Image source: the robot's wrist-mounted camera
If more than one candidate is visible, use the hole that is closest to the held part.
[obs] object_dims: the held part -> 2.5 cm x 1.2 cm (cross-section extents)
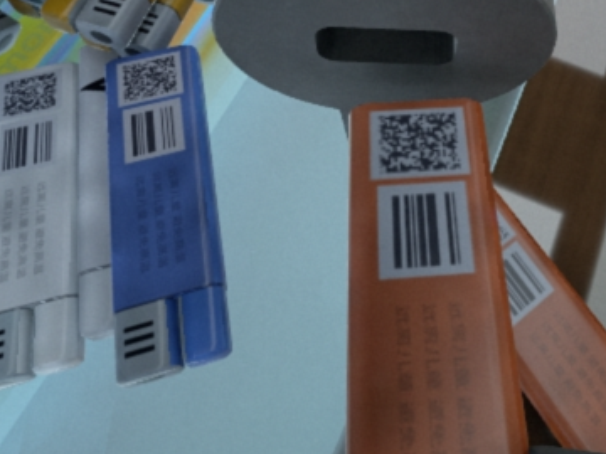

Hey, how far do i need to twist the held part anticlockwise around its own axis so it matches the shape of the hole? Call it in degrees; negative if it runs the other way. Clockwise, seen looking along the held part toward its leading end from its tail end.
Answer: -2

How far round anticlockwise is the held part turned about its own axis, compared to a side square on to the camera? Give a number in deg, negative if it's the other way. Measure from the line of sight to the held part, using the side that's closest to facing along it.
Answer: -2

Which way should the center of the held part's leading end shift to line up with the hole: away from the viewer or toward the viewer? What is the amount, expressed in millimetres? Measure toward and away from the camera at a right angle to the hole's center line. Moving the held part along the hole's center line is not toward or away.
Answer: 8 mm toward

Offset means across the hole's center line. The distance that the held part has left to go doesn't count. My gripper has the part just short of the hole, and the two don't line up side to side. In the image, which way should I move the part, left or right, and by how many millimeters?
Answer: Left, 6 mm

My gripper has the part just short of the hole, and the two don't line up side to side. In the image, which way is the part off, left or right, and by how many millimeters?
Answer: Right, 6 mm

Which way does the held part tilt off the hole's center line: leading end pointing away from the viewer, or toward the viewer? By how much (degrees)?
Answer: 8 degrees away

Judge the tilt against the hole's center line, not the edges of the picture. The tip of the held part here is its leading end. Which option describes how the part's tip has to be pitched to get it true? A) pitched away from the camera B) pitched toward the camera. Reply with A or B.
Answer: B
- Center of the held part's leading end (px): (416, 116)
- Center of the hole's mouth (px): (386, 46)
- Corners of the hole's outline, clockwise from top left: (313, 25), (459, 31), (452, 65), (318, 60)
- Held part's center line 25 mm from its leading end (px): (424, 246)

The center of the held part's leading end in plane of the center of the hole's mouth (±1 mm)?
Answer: No
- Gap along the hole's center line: 10 mm
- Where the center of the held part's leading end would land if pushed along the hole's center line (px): (417, 68)
